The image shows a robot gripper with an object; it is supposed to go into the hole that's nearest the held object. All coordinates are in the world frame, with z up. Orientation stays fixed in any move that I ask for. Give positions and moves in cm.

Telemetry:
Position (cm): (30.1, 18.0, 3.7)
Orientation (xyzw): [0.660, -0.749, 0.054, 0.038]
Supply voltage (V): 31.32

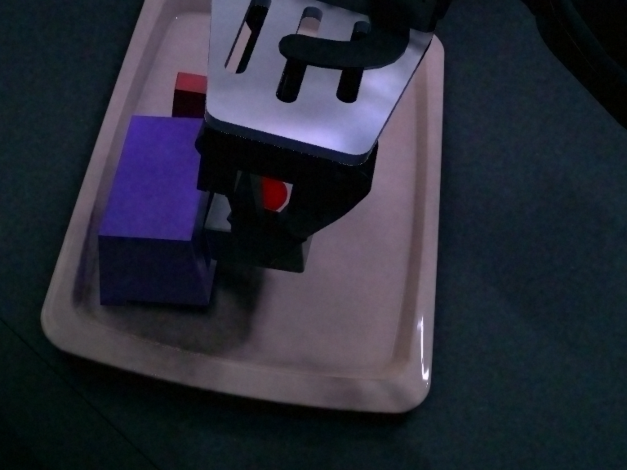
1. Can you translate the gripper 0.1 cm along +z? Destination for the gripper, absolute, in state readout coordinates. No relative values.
(30.1, 18.0, 3.8)

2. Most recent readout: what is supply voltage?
31.32 V
